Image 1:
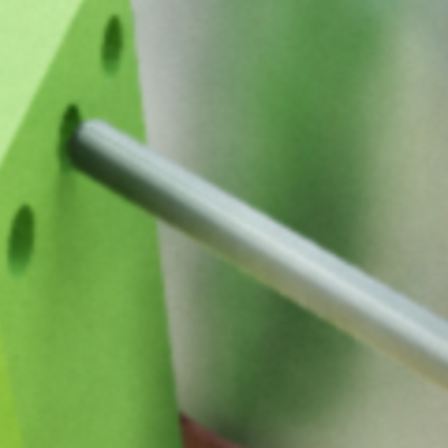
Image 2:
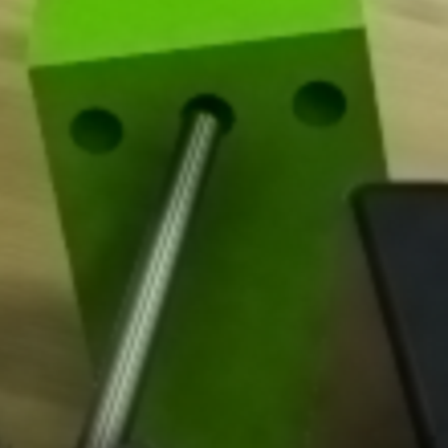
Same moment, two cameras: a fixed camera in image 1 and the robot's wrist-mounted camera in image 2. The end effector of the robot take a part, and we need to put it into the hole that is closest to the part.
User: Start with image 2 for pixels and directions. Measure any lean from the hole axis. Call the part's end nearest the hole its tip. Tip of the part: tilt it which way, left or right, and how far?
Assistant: 16° to the left
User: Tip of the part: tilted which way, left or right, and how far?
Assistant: 16° to the right
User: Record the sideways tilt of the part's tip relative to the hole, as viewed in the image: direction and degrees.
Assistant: Right, 16°
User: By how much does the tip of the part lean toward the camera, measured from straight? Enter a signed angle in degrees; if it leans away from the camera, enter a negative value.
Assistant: 17°
